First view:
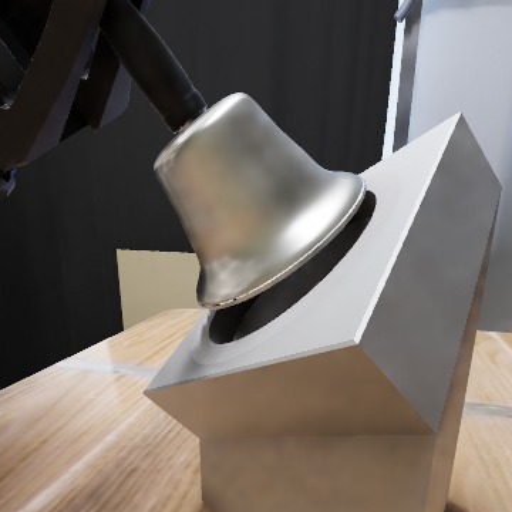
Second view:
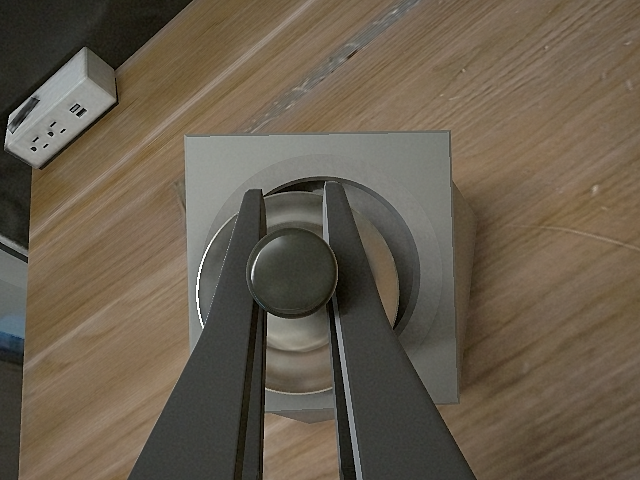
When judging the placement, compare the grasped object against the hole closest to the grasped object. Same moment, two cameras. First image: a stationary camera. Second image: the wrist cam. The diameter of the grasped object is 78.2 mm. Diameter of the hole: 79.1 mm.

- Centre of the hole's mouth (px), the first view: (285, 264)
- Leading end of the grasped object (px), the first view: (277, 242)
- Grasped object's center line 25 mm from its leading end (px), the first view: (238, 187)
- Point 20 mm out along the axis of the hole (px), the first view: (249, 222)
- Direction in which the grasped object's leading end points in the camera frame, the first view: [0.56, 0.69, 0.45]
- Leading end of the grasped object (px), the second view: (298, 290)
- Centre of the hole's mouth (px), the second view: (323, 274)
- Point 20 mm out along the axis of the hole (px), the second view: (326, 277)
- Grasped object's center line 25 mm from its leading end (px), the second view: (297, 289)
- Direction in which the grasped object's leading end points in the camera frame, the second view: [-0.03, 0.12, 0.99]
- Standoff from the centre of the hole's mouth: 5.6 mm
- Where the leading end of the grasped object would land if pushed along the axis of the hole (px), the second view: (298, 289)
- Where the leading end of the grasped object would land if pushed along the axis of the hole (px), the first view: (286, 252)
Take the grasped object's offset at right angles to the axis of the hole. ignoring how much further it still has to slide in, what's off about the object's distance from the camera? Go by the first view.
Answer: it's too far
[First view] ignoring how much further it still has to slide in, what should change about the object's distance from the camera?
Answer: make it closer
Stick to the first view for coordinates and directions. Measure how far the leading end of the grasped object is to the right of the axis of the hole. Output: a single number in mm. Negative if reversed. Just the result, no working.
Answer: 3.3
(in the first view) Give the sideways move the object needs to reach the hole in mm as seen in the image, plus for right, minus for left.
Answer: -3.3 mm
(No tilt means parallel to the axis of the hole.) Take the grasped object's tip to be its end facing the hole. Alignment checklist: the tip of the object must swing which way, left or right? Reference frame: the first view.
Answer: right
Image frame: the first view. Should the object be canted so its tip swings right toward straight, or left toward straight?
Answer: Right
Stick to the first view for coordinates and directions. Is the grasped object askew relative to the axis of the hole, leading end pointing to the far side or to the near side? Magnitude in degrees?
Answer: Far side, 3°
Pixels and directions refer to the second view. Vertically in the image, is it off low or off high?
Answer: Low
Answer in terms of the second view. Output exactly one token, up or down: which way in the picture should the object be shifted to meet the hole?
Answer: up
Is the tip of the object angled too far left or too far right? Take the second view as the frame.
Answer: Too far right
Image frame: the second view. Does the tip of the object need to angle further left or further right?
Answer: Further left
